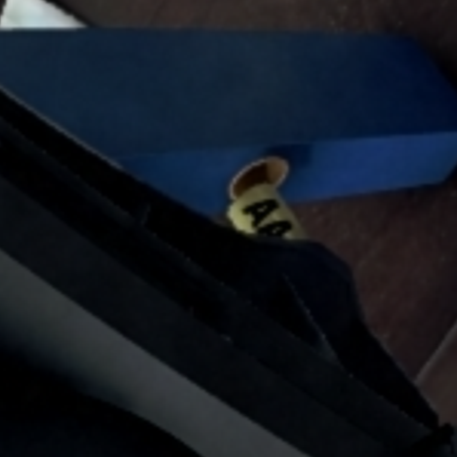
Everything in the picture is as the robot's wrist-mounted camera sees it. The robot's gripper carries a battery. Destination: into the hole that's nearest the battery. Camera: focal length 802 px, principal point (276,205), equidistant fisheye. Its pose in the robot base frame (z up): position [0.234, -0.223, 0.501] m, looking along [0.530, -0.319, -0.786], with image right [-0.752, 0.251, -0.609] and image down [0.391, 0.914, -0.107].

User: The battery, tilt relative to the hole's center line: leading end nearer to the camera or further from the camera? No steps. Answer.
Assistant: nearer

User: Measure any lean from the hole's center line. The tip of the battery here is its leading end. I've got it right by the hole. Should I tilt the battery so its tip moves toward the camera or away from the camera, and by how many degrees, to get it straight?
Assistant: Tip away from the camera, 7.6°

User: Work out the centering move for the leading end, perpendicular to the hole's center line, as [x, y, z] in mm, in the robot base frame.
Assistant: [-2.0, -0.6, -5.5]

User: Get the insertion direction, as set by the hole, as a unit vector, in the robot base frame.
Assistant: [0.28, -0.96, 0.00]

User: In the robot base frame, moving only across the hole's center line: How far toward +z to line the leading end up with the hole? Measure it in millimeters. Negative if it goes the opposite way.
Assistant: -5.5

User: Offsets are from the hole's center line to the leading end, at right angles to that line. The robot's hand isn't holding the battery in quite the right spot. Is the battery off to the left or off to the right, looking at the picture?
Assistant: It's off to the left.
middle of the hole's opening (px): (258,179)
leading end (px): (250,199)
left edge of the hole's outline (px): (233,194)
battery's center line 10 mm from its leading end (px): (270,230)
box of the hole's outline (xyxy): [232, 160, 284, 198]
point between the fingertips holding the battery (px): (307,275)
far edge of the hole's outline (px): (265,192)
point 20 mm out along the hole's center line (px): (293,239)
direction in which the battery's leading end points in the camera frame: [-0.52, -0.78, 0.33]
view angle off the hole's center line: 60.6°
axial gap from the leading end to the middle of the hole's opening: 5.8 mm
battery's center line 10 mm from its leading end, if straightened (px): (267,229)
